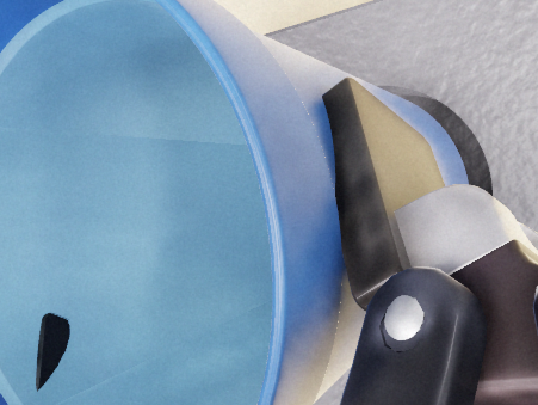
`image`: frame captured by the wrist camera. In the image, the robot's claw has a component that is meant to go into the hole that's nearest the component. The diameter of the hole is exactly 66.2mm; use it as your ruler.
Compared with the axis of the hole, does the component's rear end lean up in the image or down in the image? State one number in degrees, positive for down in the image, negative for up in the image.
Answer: +1
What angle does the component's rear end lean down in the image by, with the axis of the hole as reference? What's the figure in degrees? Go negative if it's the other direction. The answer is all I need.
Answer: +1
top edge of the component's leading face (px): (362, 91)
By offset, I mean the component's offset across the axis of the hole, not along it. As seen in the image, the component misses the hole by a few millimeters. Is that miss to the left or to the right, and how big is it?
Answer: To the right, 0.8 mm
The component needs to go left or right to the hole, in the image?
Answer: Left
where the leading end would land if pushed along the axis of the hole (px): (378, 197)
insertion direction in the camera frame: [0.45, -0.06, 0.89]
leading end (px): (362, 200)
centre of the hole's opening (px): (375, 196)
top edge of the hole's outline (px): (377, 85)
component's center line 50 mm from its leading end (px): (269, 215)
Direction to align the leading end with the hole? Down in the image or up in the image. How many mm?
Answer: up, 0.2 mm
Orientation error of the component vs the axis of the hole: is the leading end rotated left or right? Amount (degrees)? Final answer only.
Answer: right, 8 degrees
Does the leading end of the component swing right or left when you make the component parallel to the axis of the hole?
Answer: left
